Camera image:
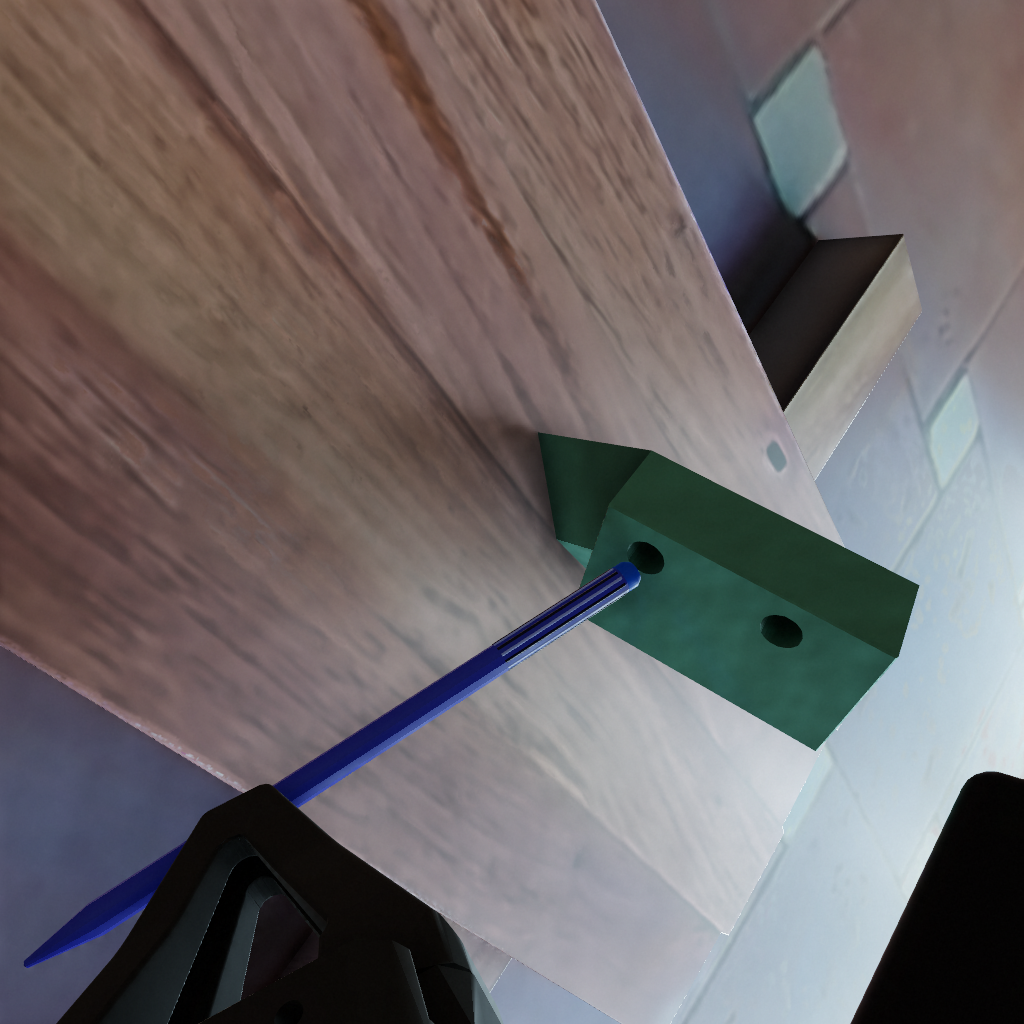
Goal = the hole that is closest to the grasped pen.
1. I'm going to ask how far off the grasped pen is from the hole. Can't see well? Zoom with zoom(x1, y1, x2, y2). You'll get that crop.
zoom(510, 520, 680, 690)
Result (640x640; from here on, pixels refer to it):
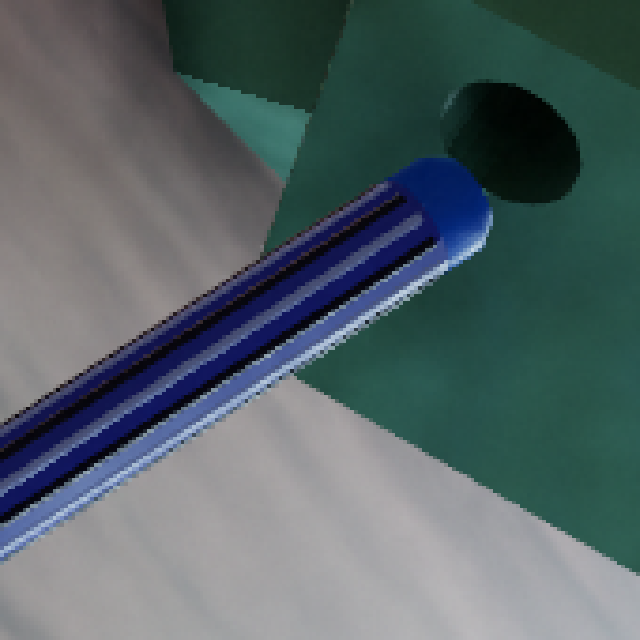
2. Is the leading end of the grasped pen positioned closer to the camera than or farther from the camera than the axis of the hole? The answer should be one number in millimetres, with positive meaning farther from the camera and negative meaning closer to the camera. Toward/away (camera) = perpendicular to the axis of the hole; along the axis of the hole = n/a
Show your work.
Leading end at [467, 192], hole at [509, 143]
Gap along the axis ≈ 3.4 mm
Pushed straight in, it lands at [489, 160]
Its miss has a component of 25.0 px farther from the camera
Scale that way ≈ 11.45 px/mm
Offset = 25.0 / 11.45 = 2.2 mm
Final answer: 2.2
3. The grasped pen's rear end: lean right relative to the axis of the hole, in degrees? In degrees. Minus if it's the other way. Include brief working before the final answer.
Leading end at [467, 192]
20 mm back along its center line: [201, 364]
If it were straight, that would be at [323, 400]
The difference has a component of 123.8 px left
At about 17.33 px/mm, that's 123.8 / 17.33 = 7.1 mm
Its rear end leans asin(7.1 / 20) = 21° that way, so its leading end points right
Final answer: -21
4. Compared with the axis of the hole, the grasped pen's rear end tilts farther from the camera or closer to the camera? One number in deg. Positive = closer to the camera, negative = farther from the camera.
-22
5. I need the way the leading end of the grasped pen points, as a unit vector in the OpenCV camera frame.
[0.83, -0.49, 0.26]
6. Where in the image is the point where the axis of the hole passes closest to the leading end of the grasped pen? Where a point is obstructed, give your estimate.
[487, 175]
